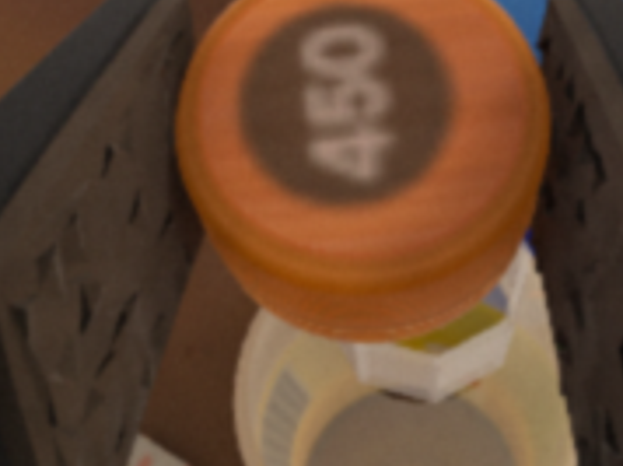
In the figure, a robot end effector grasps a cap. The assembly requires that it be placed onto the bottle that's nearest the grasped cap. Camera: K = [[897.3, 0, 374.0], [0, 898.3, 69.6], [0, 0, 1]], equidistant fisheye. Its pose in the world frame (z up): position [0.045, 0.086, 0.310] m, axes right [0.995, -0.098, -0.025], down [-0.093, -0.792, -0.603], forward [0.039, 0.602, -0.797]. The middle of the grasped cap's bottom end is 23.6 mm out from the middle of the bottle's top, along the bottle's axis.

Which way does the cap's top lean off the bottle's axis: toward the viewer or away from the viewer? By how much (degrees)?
Toward, 9°
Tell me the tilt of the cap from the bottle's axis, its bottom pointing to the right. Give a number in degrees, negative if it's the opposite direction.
0
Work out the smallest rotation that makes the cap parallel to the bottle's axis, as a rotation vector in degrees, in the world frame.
[-9, 1, 0]
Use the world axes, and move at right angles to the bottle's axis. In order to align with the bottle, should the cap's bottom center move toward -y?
No
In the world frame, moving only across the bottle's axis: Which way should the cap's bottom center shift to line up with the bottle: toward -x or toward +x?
+x
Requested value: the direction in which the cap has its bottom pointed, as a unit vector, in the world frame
[0.02, 0.15, -0.99]
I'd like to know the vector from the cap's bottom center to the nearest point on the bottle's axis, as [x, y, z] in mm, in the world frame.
[6.3, 1.5, 0.0]
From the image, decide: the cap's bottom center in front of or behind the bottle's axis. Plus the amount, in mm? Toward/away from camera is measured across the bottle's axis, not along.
In front, 2.2 mm
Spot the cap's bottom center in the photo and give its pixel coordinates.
(369, 185)
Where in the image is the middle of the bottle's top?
(425, 265)
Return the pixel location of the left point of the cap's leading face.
(209, 184)
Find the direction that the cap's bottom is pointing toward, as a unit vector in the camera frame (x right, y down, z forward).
[0.03, 0.48, 0.88]
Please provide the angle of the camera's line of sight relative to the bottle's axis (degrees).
25°
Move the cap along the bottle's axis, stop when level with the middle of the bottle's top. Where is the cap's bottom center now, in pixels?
(375, 281)
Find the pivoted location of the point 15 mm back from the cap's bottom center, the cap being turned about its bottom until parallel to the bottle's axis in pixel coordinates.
(363, 96)
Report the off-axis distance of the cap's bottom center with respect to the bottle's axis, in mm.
6.5 mm
